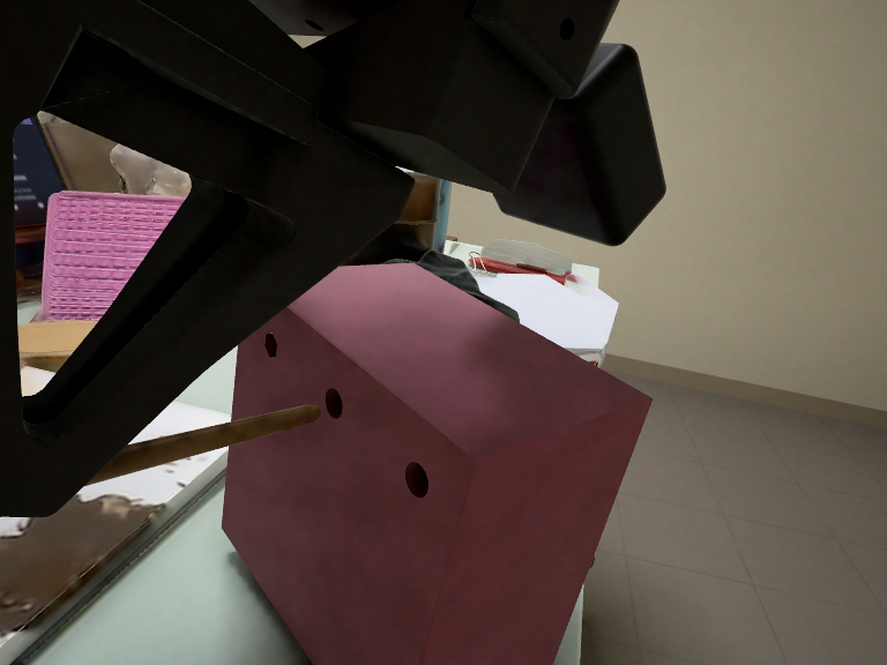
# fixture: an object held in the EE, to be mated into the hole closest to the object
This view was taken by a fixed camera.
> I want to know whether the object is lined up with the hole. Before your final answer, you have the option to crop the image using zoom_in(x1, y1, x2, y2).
zoom_in(180, 320, 370, 510)
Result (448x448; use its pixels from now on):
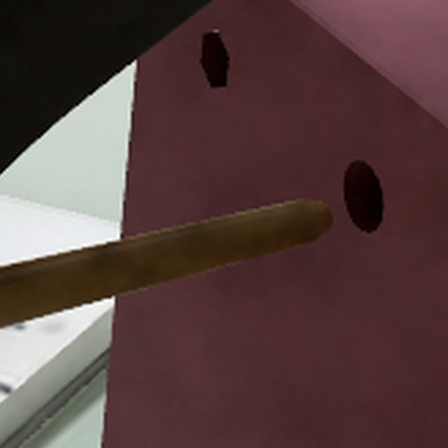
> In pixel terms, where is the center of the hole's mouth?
(363, 196)
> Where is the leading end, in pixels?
(325, 216)
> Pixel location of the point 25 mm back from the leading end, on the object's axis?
(49, 284)
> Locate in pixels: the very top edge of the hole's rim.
(355, 159)
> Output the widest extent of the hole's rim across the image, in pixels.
73 px
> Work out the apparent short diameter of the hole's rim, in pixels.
38 px
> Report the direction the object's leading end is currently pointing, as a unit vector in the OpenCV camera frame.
[0.75, -0.14, 0.64]
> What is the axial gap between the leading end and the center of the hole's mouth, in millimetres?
5.1 mm
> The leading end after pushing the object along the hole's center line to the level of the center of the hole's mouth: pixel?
(373, 205)
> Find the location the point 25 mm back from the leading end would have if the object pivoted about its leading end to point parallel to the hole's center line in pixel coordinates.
(50, 275)
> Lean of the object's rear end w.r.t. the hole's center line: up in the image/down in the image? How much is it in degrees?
down, 2 degrees
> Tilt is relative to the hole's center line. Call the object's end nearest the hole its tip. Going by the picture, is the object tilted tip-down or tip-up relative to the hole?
tip-up
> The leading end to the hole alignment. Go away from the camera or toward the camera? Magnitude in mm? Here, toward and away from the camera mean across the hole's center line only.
away, 1.4 mm
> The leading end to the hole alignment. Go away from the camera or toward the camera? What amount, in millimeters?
away, 1.4 mm
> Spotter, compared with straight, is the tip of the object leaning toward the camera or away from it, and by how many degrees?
Toward the camera, 2°
